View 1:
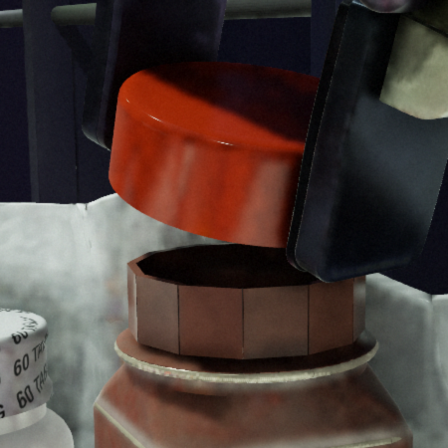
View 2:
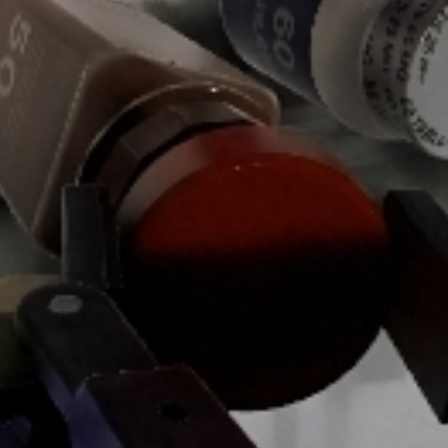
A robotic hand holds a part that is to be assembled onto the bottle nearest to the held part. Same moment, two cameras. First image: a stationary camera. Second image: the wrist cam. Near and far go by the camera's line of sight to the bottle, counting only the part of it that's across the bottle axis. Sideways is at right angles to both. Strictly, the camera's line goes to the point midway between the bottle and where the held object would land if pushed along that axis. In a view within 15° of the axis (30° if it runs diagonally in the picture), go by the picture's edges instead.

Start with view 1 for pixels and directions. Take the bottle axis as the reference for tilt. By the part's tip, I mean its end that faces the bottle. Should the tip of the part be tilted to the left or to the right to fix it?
The tip should be tilted to the right.

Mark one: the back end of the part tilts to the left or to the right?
right

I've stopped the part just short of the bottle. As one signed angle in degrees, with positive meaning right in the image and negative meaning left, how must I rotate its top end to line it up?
-8°

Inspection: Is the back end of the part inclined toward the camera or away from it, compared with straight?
The back end is inclined 15° toward the camera.
